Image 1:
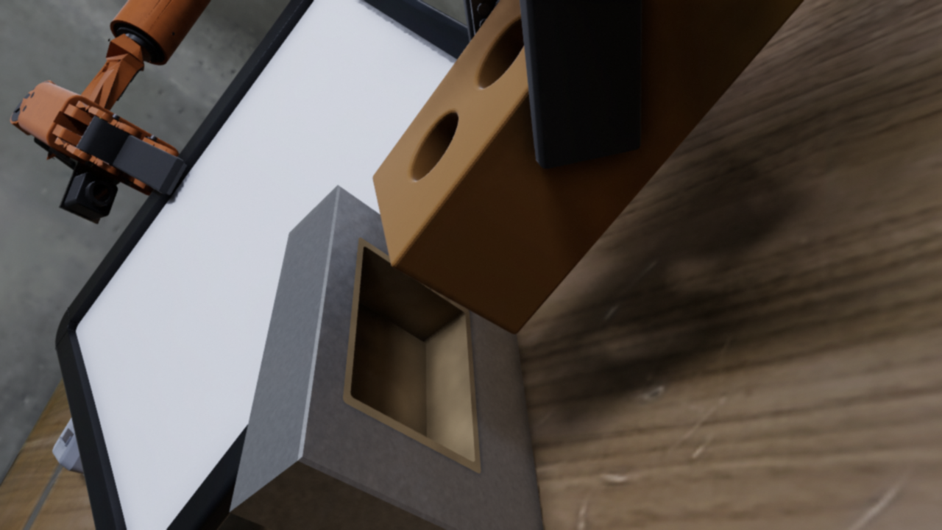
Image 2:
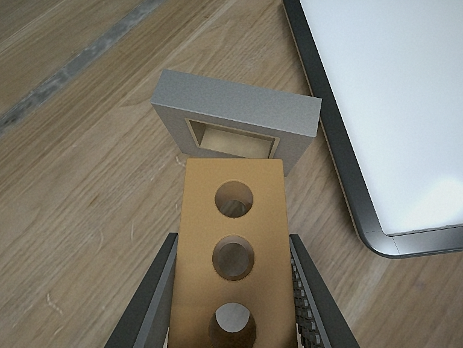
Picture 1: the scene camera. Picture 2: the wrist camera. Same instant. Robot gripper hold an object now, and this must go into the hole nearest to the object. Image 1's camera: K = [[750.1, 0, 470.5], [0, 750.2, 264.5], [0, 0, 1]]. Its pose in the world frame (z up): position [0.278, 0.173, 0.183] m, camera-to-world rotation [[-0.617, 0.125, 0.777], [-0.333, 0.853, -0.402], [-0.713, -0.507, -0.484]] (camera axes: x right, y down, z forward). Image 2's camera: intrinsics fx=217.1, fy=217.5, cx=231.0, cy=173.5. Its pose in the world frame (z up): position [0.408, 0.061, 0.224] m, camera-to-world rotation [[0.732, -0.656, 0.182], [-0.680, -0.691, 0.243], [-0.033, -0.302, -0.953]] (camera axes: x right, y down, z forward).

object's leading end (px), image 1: (437, 251)
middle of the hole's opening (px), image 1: (416, 348)
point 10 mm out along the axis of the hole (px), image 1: (440, 329)
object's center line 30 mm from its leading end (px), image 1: (508, 162)
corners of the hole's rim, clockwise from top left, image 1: (363, 245), (465, 312), (475, 463), (350, 396)
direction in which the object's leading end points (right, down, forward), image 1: [-0.60, 0.75, 0.29]
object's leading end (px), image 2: (234, 171)
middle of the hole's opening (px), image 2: (232, 143)
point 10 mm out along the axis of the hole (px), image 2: (228, 155)
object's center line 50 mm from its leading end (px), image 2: (233, 257)
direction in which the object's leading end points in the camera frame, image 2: [0.02, -0.92, 0.38]
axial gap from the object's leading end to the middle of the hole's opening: 25 mm
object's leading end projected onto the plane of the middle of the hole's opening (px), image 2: (243, 136)
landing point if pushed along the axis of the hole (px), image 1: (377, 303)
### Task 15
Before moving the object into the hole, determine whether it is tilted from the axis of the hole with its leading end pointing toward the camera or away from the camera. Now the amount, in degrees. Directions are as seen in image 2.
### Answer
away, 6.8°
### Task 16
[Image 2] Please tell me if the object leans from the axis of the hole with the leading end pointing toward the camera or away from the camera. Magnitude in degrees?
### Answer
away, 6.8°
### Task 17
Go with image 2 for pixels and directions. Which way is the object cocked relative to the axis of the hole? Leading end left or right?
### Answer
left
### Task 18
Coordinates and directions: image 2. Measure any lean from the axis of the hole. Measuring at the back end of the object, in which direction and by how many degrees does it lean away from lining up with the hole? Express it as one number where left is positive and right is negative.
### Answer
-12.9°
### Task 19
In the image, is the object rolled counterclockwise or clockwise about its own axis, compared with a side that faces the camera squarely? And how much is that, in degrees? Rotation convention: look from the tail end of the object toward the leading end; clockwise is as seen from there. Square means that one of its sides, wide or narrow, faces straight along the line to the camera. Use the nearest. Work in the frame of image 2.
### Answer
clockwise, 0.2°
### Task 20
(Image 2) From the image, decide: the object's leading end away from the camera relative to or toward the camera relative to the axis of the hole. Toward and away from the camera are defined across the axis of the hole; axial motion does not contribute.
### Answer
toward
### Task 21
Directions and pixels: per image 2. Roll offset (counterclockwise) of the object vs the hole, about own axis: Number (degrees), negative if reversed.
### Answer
-1.0
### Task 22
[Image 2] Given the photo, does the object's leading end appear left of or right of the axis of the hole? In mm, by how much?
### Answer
right, 6 mm
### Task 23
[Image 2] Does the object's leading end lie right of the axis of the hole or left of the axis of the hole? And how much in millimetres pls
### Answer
right, 6 mm
